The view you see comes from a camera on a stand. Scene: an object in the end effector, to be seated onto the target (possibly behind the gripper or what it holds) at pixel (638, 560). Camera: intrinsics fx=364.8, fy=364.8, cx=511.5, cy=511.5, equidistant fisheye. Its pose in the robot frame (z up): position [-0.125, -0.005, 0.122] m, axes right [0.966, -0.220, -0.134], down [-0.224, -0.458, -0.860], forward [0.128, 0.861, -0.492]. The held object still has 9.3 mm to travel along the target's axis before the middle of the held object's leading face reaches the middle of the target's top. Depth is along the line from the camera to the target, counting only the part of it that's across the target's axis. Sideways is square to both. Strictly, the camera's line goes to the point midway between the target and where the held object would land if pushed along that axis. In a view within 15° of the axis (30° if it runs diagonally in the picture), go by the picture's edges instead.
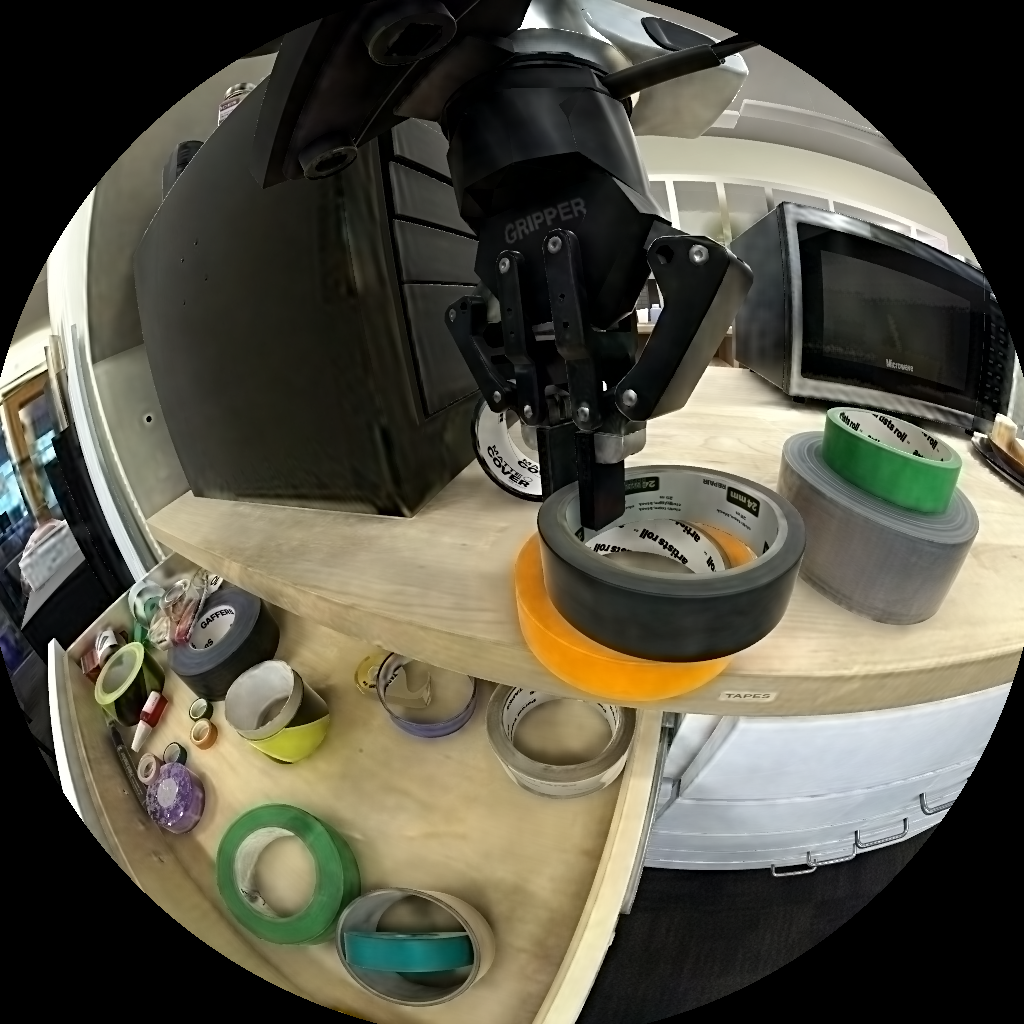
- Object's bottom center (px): (669, 567)
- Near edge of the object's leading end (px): (660, 664)
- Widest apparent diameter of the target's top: 247 px
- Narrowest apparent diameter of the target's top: 162 px
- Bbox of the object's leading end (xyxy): [544, 511, 789, 665]
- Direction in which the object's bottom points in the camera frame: [0.14, 0.90, 0.41]
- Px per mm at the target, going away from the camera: 1.5
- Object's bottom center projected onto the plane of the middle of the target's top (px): (666, 585)
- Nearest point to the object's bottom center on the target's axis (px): (640, 542)
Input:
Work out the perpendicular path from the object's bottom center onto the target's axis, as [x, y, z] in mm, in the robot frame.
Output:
[-2.1, 18.8, 0.0]
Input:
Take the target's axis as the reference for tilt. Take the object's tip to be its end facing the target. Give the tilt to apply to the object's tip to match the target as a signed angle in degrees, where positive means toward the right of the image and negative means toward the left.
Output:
-2.4°
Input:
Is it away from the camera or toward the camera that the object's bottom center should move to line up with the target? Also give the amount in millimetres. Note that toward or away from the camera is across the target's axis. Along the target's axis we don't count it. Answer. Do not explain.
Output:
14.2 mm away
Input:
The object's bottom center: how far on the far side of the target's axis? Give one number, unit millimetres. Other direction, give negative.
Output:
-14.2
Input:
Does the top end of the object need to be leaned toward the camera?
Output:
Yes
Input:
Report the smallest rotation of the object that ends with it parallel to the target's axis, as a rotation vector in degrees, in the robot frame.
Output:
[5, -1, 0]
